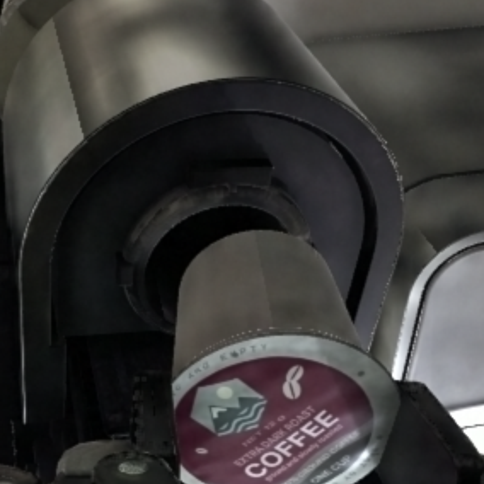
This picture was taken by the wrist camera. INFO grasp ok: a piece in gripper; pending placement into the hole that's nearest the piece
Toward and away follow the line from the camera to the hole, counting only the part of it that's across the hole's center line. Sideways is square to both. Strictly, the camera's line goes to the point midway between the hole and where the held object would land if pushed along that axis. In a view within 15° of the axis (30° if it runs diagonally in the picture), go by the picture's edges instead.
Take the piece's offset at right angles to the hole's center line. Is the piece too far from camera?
No

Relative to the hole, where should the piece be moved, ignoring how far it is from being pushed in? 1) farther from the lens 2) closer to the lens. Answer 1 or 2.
1

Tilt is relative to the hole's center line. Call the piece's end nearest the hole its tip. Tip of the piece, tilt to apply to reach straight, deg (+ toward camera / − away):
5°

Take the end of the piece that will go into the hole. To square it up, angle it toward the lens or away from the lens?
Toward the lens

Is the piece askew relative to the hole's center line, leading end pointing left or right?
Right

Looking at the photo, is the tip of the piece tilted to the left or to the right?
To the right.

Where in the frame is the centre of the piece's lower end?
[255, 292]

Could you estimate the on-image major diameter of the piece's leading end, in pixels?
154 px

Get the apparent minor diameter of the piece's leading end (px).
120 px

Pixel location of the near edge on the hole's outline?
[194, 213]

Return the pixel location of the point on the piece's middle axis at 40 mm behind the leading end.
[274, 411]

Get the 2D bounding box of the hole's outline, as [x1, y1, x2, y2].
[146, 205, 295, 330]

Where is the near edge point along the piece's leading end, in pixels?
[231, 232]

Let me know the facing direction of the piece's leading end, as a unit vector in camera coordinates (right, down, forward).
[-0.01, -0.62, 0.79]

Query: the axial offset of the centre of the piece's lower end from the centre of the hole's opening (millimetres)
38.4 mm

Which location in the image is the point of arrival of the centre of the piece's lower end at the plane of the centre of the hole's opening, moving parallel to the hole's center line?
[216, 208]
